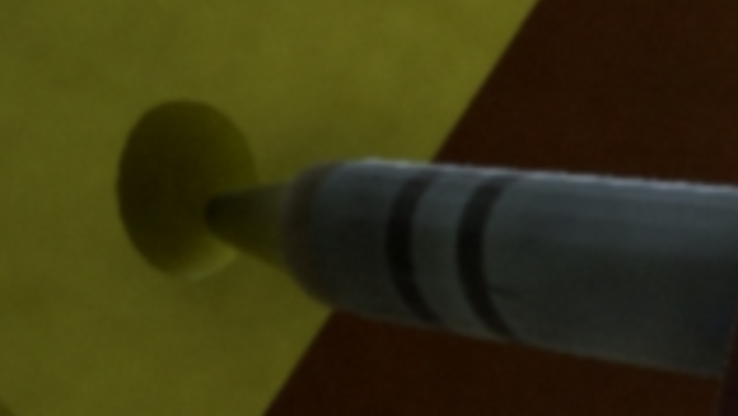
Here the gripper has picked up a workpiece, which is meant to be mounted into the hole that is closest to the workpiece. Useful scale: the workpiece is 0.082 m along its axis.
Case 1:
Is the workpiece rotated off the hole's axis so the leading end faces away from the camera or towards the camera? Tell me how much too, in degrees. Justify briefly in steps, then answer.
Leading end at (222, 217)
30 mm back along its center line: (565, 253)
If it were straight, that would be at (661, 242)
The difference has a component of 85.0 px towards the camera
At about 14.27 px/mm, that's 85.0 / 14.27 = 6.0 mm
Its back end leans asin(6.0 / 30) = 12° that way, so its leading end points away from the camera
Answer: 12° away
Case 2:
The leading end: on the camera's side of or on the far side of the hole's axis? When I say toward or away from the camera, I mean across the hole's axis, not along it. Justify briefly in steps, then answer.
Leading end at (222, 217), hole at (190, 186)
Gap along the axis ≈ 1.5 mm
Pushed straight in, it lands at (203, 216)
Its miss has a component of 15.4 px away from the camera
Scale that way ≈ 14.87 px/mm
Offset = 15.4 / 14.87 = 1.0 mm
Answer: far side
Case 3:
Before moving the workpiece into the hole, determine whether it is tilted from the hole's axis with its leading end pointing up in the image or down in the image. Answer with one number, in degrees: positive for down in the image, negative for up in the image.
-1
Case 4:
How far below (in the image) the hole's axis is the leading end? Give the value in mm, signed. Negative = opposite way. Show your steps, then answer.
Leading end at (222, 217), hole at (190, 186)
Gap along the axis ≈ 1.5 mm
Pushed straight in, it lands at (203, 216)
Its miss has a component of 28.5 px down in the image
Scale that way ≈ 18.77 px/mm
Offset = 28.5 / 18.77 = 1.5 mm
Answer: 1.5
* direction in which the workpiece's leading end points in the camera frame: [-0.71, -0.01, 0.70]
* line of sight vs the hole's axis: 40°
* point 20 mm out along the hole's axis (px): (466, 199)
